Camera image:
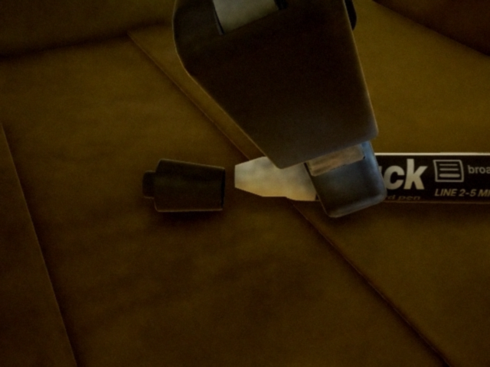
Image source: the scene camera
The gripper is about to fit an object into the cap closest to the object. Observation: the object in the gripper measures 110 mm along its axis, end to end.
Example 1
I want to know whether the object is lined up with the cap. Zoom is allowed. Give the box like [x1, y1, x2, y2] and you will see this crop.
[210, 120, 330, 240]
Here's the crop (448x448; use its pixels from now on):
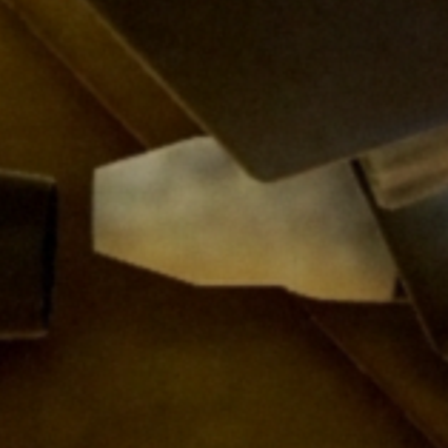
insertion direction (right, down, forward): [-1.00, -0.06, 0.03]
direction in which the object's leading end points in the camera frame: [-1.00, -0.01, 0.03]
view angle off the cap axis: 85°
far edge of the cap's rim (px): (52, 256)
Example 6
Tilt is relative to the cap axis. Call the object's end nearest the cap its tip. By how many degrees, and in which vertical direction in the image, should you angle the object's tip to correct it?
3° up
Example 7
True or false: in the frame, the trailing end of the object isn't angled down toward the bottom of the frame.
True
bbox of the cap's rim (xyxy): [38, 180, 54, 333]
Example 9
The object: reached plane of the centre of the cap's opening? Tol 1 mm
no
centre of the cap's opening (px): (46, 257)
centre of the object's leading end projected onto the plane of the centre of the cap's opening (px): (52, 207)
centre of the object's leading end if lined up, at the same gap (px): (90, 259)
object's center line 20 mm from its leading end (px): (300, 211)
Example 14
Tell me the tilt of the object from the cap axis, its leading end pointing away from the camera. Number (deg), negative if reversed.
0
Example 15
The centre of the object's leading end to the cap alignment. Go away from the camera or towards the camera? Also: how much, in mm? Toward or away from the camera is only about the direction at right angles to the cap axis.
Can't tell exactly from this view: probably between 14.0 mm towards and 0.0 mm. A closer look or another angle would help.
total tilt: 3°
